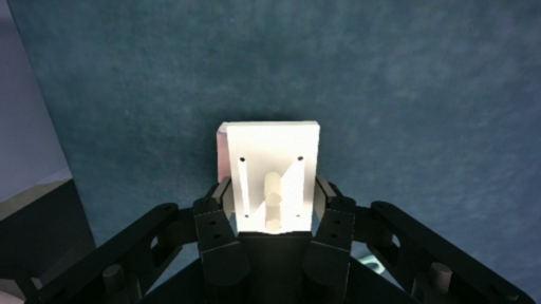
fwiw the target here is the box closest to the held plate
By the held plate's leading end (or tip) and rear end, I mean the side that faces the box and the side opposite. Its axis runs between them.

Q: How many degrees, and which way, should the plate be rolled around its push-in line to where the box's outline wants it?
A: 6° clockwise.
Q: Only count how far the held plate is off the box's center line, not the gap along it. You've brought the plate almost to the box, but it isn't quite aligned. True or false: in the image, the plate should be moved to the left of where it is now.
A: True
